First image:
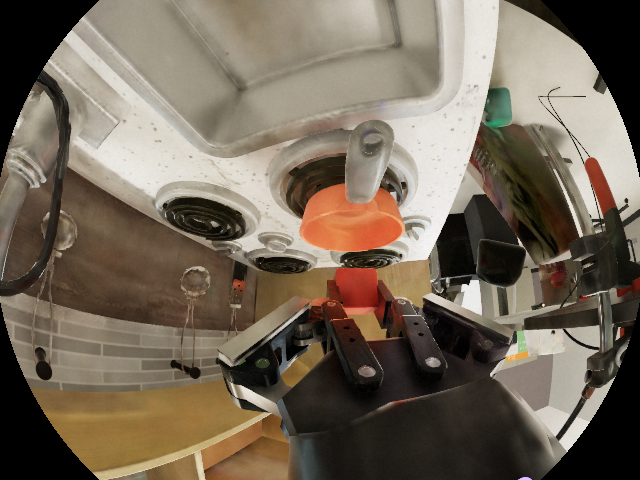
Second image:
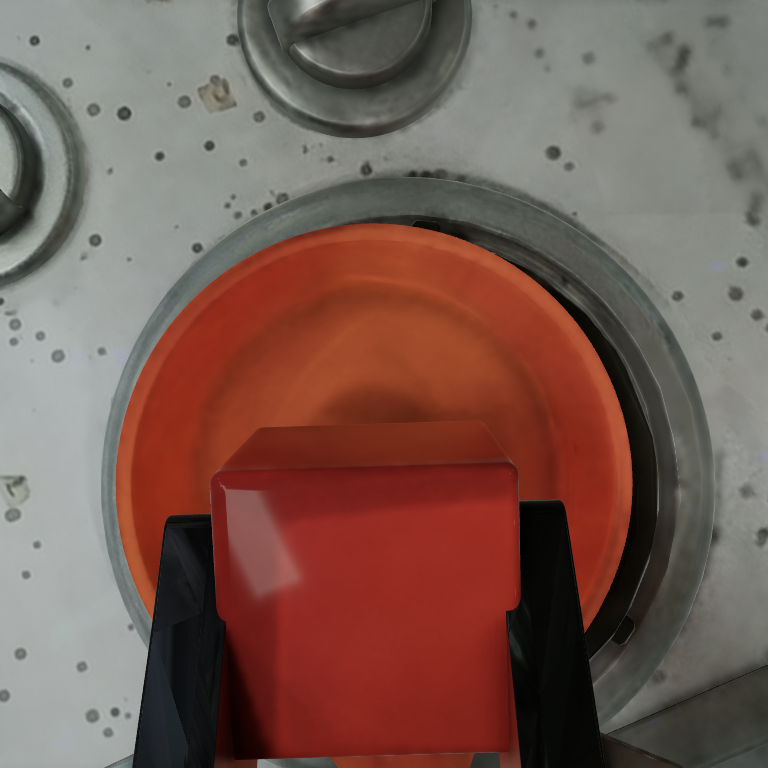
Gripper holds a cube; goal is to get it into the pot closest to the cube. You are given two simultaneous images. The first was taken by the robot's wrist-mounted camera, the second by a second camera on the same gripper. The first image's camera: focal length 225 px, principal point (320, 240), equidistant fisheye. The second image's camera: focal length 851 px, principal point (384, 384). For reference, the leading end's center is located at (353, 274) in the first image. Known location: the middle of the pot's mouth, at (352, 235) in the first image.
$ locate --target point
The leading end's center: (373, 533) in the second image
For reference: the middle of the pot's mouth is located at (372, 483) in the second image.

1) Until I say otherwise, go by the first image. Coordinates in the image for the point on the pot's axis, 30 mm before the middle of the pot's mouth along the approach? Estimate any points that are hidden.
(353, 269)
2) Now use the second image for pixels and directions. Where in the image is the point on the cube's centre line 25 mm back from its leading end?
(369, 602)
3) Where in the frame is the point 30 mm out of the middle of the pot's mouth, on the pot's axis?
(367, 502)
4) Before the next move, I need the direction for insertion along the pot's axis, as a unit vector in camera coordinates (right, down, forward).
[0.01, 0.03, 1.00]
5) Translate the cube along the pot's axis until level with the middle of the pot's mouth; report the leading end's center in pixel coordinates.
(377, 503)
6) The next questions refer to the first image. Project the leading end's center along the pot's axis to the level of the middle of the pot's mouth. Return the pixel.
(352, 233)
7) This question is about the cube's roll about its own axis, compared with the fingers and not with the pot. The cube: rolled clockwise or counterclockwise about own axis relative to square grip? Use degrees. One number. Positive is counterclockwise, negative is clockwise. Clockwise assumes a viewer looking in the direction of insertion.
-1
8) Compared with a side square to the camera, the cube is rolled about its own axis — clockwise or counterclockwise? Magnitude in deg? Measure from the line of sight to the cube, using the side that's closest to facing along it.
clockwise, 11°
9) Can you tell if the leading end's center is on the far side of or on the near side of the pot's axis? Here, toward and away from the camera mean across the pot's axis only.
near side
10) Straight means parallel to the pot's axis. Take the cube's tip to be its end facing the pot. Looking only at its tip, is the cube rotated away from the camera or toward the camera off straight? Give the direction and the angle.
Away from the camera, 8°
